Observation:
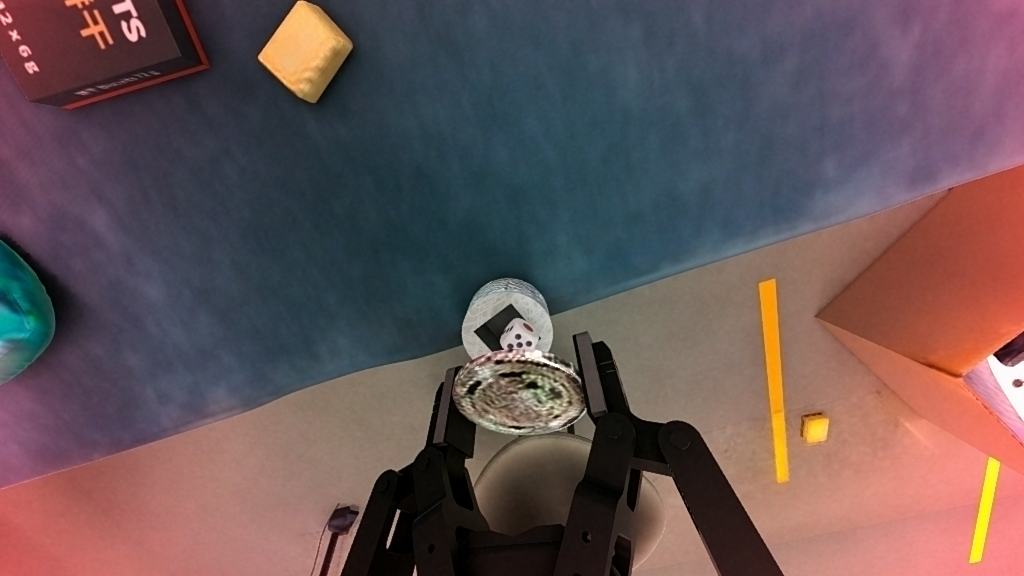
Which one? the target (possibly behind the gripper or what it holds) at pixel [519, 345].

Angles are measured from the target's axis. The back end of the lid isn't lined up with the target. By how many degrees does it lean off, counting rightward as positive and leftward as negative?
-2°

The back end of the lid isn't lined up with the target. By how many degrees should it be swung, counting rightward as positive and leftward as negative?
+2°

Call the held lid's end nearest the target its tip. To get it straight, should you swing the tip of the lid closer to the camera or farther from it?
farther

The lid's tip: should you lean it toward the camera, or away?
away
